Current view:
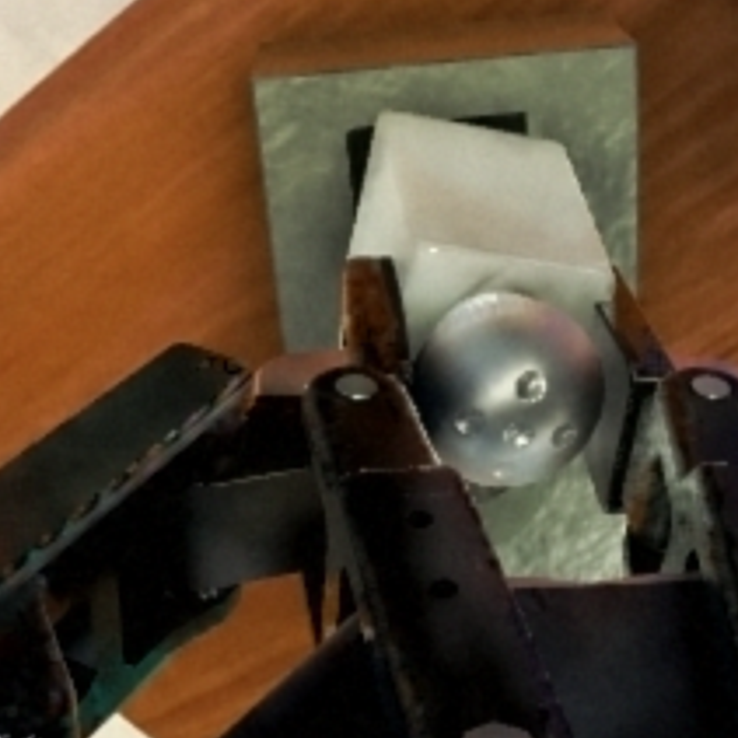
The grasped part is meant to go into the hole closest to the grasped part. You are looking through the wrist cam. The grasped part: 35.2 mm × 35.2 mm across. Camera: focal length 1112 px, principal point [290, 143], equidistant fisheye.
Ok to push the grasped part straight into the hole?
No. Twist the grasped part 16° counterclockwise, as seen from its tail end. Then slide it straight in.

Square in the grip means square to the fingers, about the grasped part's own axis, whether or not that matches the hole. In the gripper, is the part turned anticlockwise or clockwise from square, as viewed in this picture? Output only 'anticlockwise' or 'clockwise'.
clockwise

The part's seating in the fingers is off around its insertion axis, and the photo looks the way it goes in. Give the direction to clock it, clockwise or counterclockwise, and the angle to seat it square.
counterclockwise, 9°
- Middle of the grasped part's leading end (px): [452, 213]
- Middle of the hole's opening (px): [449, 211]
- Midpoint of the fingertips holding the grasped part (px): [476, 316]
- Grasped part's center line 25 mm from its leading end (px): [468, 265]
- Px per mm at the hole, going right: 5.4
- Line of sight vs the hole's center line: 22°
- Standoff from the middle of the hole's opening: 0.7 mm
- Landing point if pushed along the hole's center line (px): [452, 212]
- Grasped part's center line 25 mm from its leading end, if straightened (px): [468, 269]
